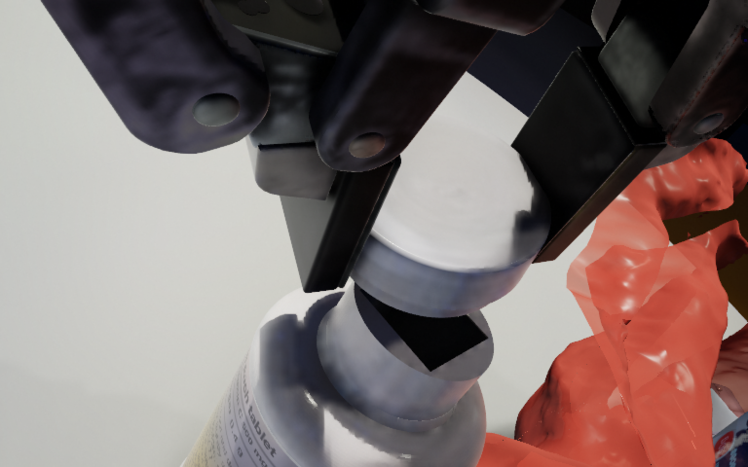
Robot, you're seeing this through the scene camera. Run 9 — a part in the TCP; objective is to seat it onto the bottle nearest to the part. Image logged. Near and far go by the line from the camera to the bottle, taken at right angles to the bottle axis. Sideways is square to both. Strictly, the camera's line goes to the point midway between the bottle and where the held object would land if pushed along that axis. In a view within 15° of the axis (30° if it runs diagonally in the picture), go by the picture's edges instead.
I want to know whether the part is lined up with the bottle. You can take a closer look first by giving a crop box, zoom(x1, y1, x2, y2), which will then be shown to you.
zoom(220, 110, 560, 450)
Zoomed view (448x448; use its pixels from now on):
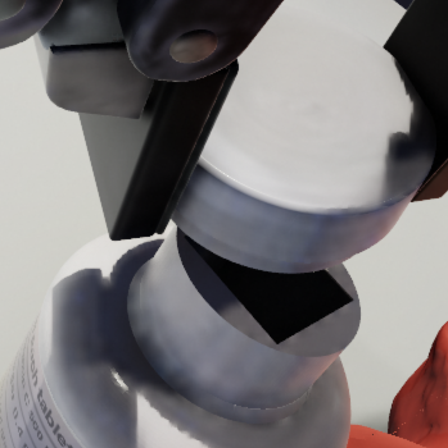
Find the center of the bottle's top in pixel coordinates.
(271, 268)
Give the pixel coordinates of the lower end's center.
(265, 169)
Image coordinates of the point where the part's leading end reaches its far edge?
(312, 103)
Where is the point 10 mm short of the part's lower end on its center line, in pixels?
(285, 123)
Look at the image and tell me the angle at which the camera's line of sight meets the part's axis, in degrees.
44.4 degrees
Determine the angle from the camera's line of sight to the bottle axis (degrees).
53.8 degrees
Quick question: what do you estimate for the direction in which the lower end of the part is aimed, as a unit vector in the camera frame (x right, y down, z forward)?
[-0.22, 0.65, 0.73]
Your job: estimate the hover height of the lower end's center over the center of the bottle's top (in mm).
12 mm
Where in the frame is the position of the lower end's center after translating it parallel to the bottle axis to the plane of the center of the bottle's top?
(226, 226)
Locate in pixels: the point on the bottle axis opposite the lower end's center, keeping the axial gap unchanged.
(313, 213)
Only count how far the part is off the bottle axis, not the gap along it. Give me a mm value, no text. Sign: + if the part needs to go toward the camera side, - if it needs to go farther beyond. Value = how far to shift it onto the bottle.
2
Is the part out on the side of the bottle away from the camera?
Yes
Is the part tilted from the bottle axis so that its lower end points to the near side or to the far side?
far side
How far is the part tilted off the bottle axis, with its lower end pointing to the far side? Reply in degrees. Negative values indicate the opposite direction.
15.4
